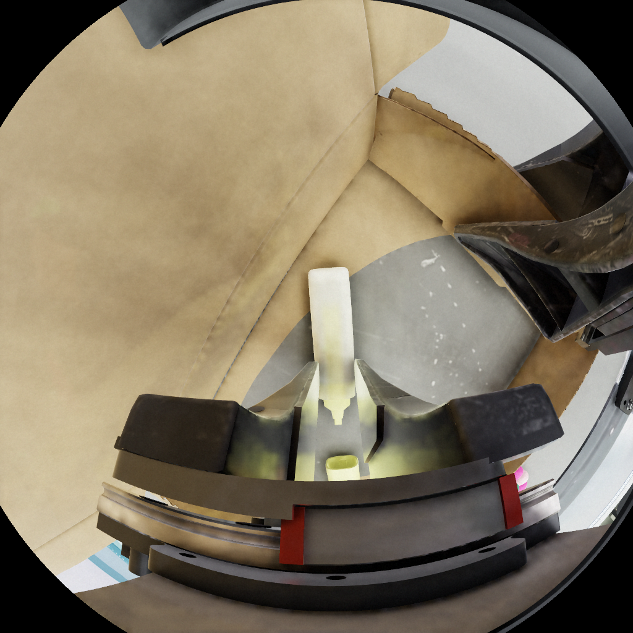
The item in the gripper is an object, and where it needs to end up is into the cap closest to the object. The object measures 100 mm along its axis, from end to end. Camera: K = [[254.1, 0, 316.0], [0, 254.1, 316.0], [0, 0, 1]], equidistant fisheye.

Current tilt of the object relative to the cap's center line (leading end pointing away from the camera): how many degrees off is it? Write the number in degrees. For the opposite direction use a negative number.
+1
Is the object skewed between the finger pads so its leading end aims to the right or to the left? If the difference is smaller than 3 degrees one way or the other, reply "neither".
neither
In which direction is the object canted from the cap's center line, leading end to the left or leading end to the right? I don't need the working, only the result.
Left
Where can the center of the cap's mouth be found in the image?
(341, 462)
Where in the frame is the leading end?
(338, 424)
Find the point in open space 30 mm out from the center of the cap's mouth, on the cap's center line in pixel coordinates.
(336, 430)
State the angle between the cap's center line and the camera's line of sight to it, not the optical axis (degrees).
48
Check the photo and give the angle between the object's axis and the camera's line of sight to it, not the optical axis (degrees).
56
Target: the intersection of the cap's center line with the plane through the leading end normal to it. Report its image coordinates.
(335, 424)
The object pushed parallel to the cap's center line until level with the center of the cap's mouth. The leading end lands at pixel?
(343, 462)
